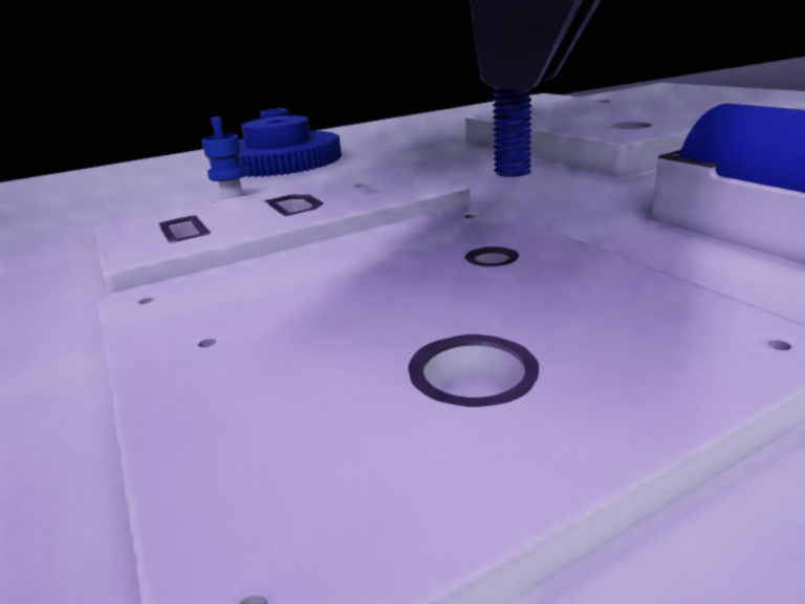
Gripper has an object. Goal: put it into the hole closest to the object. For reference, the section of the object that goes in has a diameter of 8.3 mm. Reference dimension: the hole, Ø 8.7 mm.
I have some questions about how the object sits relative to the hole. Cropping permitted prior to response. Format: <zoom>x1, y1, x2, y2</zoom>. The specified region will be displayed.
<zoom>360, 70, 610, 320</zoom>
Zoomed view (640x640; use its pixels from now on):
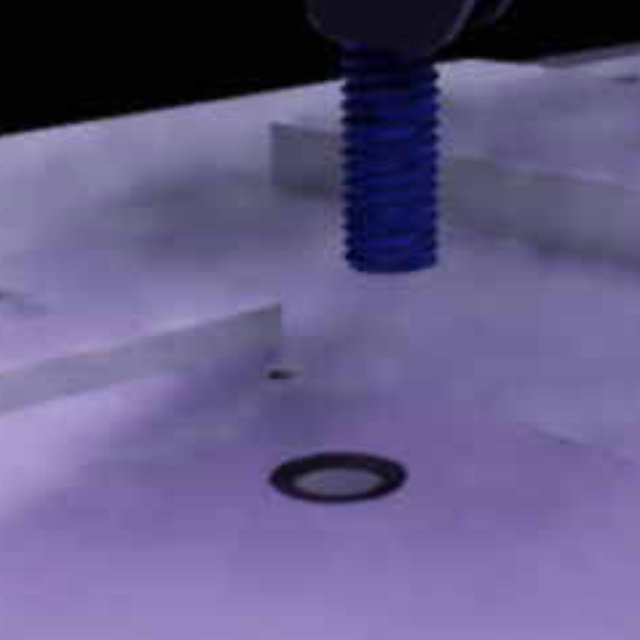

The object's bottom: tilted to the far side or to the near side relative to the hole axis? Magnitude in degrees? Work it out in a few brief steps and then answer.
If it were straight, the object would be seen about 76° from end-on
It's seen about 76° from end-on
Its top leans 76 - 76 = 0°
=> 0 degrees
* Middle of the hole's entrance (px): (337, 477)
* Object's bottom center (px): (390, 261)
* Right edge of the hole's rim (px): (385, 476)
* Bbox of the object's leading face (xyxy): [343, 250, 437, 274]
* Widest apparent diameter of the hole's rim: 93 px
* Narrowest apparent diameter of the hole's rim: 35 px
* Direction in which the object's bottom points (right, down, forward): [0.09, 0.89, 0.45]
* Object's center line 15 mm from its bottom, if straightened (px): (392, 84)
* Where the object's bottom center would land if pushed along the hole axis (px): (388, 474)
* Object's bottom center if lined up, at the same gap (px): (336, 265)
